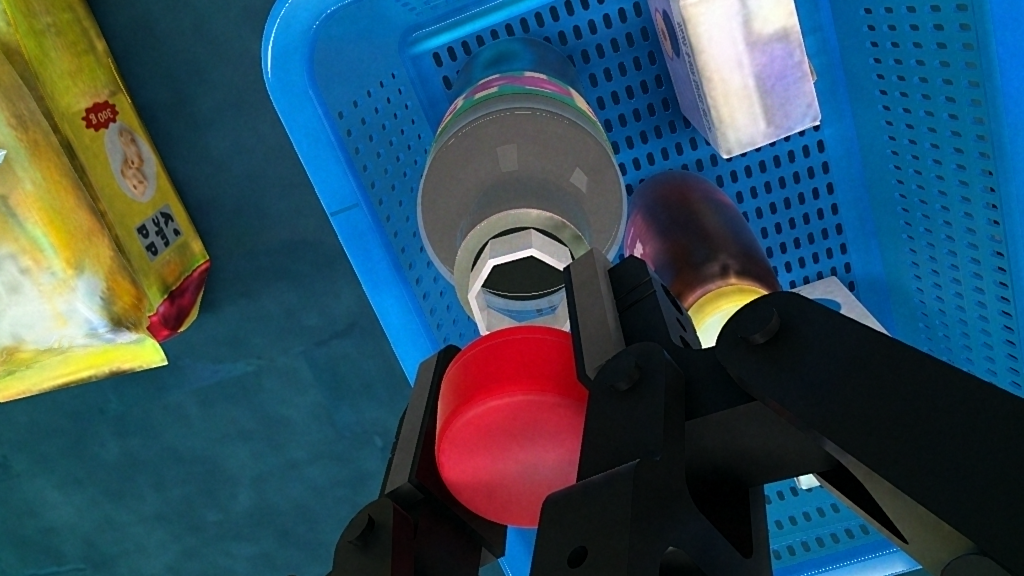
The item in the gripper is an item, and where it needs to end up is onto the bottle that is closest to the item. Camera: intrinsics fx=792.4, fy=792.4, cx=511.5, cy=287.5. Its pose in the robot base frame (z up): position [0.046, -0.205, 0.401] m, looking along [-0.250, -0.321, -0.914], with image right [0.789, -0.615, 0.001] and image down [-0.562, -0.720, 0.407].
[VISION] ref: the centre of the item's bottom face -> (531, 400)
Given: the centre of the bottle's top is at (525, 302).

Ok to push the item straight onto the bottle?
Not yet. Swing the item's back end 2.2° right and 6.4° closer to the camera, pivoting on its leading end. Move the item 1.5 mm farther from the camera. Then push it straight on.
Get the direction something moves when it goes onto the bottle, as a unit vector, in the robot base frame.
[0.00, 0.00, -1.00]
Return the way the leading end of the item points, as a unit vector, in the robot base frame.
[0.10, 0.07, -0.99]
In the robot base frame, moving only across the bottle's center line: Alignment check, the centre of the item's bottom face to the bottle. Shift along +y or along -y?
-y
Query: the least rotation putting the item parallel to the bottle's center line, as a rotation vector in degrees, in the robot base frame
[-4, 5, 0]
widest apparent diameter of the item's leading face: 182 px
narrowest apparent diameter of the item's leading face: 143 px
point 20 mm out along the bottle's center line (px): (527, 345)
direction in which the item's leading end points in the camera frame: [0.03, -0.51, 0.86]
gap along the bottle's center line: 42.4 mm
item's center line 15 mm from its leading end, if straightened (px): (533, 453)
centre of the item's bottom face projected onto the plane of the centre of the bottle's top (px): (526, 295)
